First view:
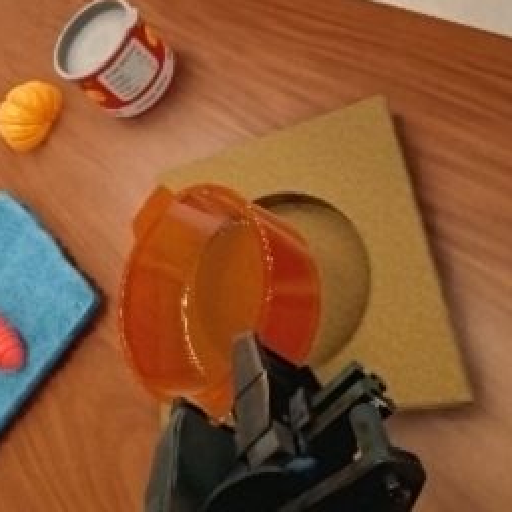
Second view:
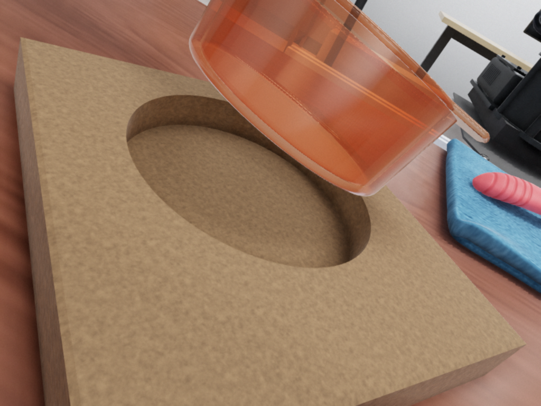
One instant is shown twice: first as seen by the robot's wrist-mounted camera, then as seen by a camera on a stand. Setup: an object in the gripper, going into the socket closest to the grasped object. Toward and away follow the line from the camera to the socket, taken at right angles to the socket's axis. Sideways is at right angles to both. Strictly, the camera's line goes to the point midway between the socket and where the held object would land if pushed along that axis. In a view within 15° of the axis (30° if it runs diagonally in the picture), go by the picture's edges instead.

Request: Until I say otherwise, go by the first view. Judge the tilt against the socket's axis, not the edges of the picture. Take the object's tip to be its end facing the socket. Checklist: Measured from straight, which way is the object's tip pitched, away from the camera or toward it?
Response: The tip is pitched 11.4° toward the camera.

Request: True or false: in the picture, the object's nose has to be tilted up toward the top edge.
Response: False

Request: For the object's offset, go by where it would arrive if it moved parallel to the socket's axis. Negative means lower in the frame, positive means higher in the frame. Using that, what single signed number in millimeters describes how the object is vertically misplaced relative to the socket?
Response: -16 mm

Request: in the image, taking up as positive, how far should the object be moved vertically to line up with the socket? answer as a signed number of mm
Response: +16 mm

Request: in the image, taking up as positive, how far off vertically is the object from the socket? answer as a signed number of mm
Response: -16 mm
